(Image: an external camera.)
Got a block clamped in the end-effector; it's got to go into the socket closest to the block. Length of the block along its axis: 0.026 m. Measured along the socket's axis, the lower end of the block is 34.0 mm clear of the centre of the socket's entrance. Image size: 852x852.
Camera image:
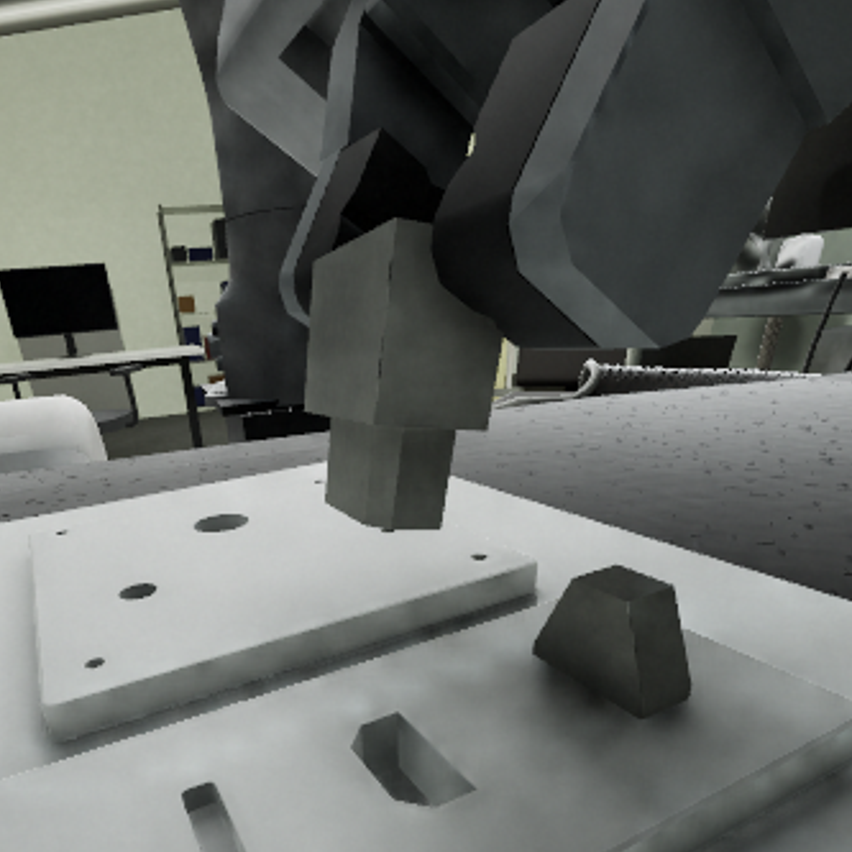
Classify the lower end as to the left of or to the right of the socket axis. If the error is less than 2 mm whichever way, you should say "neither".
left
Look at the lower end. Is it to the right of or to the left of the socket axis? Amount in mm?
left, 2.9 mm
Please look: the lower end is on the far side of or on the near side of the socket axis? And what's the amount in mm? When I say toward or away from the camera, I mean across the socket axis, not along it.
far side, 3.4 mm
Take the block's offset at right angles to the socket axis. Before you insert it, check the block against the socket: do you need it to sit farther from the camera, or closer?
Closer
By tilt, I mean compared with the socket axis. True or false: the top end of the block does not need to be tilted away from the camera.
True
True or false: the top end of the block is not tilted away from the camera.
False
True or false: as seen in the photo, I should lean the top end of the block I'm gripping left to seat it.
True
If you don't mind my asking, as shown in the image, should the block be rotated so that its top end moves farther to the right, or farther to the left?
Its top end should move 8° farther to the left.
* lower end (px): (374,513)
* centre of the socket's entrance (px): (402,758)
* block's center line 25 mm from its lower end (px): (402,266)
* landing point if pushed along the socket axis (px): (381,741)
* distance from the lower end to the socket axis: 4.5 mm
